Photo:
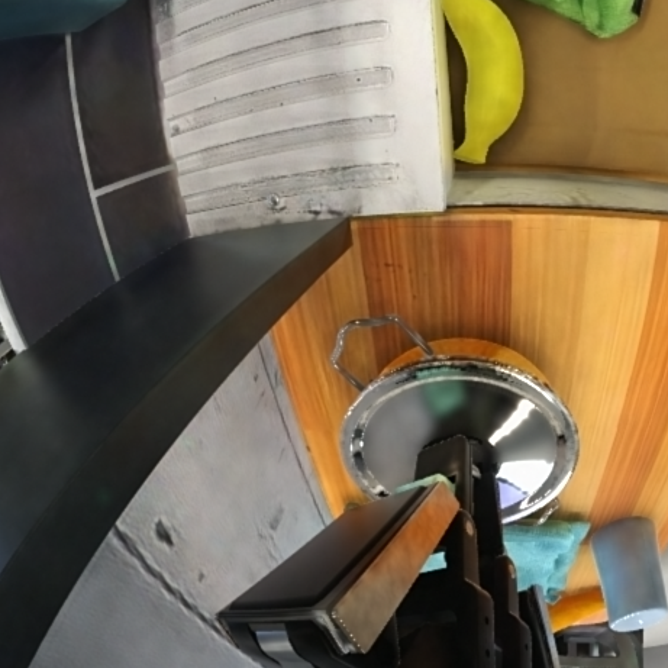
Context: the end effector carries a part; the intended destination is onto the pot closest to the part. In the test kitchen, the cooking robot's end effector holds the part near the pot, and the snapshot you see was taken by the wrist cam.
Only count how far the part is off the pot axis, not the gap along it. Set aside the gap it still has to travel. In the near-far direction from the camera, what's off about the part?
It's too near the camera.
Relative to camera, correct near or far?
Far
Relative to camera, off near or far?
Near
